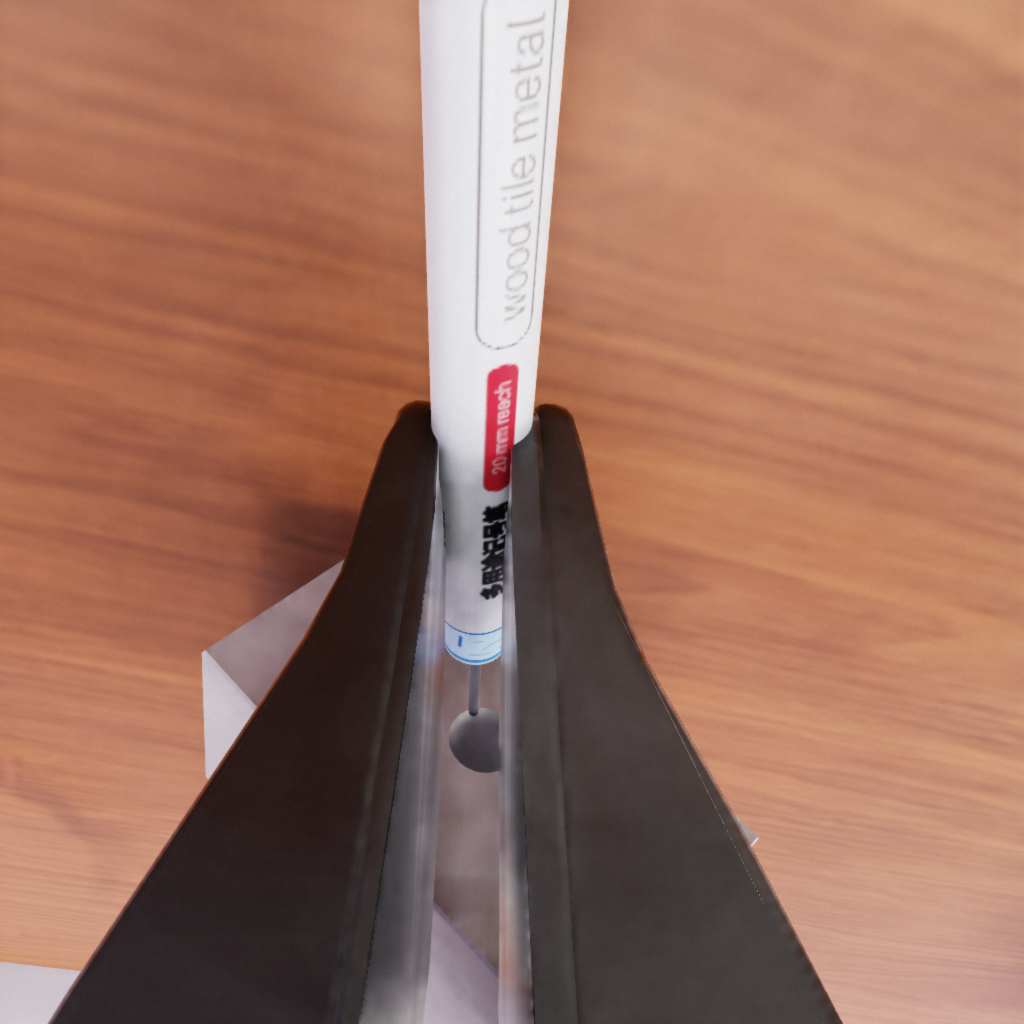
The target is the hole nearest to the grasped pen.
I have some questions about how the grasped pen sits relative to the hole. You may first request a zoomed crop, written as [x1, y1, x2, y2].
[380, 570, 600, 790]
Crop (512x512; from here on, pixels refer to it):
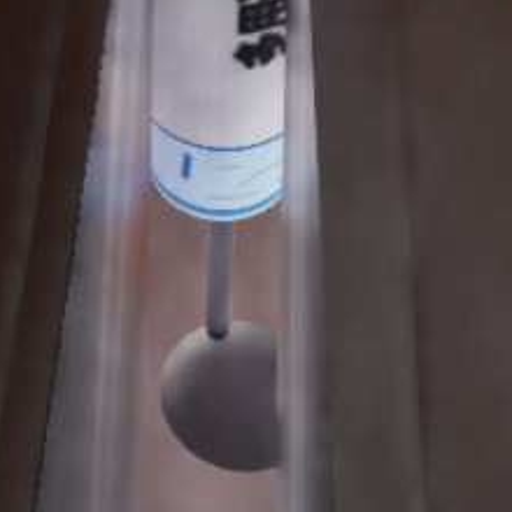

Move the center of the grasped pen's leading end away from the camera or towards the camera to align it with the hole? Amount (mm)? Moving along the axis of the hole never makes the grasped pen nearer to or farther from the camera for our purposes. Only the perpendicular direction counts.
Towards, 2.0 mm

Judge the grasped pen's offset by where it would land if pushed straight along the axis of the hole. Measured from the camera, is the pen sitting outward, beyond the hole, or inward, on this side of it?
Outward

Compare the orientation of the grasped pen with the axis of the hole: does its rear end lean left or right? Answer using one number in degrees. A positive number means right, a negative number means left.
-9

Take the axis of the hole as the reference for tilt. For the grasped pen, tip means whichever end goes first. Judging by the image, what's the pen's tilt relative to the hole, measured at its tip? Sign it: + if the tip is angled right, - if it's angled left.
9°

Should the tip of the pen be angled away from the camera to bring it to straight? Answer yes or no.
no

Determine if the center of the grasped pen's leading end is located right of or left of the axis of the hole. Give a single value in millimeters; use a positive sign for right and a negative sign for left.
-3.0
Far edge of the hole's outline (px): (267, 327)
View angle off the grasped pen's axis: 27°
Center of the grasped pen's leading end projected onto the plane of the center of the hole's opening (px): (210, 353)
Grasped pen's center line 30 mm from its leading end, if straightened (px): (308, 96)
